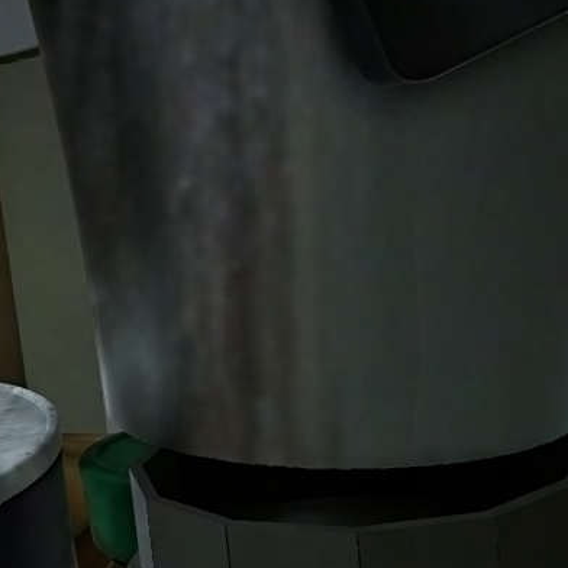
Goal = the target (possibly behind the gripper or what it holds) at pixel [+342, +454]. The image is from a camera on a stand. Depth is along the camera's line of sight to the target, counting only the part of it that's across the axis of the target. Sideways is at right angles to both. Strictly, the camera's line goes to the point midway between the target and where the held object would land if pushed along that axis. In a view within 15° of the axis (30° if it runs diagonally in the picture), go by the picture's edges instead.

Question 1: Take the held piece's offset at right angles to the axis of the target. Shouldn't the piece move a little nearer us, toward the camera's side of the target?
Yes

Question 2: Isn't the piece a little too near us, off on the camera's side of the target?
No

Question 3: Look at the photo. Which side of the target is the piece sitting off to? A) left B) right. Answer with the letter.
A

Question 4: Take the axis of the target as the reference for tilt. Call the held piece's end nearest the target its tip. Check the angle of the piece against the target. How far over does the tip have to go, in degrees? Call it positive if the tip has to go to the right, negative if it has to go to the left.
+4°

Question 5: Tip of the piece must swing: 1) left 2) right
2
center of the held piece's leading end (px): (326, 403)
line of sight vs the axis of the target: 72°
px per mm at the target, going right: 10.4
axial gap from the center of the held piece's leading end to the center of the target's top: 3 mm
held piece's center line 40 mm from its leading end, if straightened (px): (298, 33)
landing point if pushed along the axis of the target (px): (329, 432)
